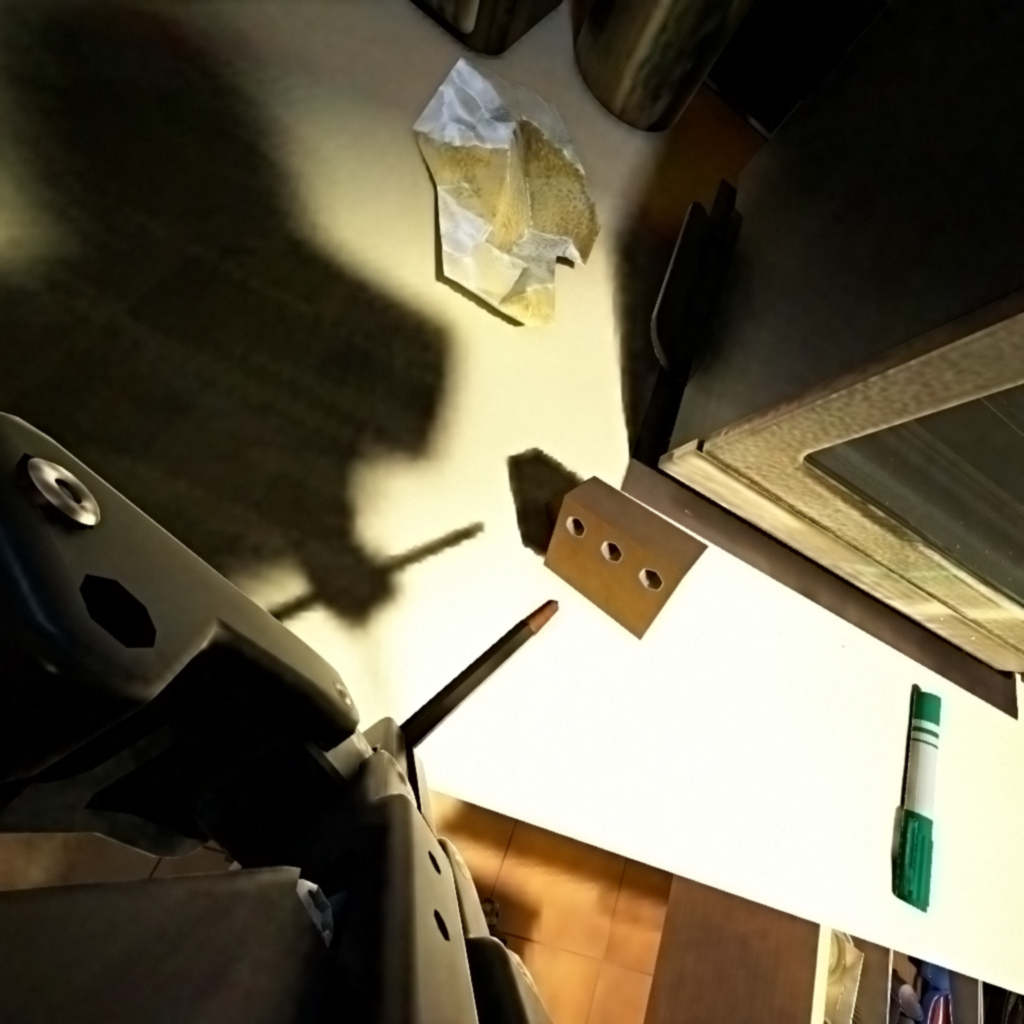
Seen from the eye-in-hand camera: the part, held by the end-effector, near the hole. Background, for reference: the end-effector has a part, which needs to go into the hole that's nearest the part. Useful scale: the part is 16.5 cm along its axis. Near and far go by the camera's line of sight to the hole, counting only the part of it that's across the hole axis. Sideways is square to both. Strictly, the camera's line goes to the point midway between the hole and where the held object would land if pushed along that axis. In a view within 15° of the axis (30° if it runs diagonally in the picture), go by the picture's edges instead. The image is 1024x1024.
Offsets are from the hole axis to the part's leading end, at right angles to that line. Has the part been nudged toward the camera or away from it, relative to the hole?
Away from it
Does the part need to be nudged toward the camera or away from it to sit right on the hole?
Toward it
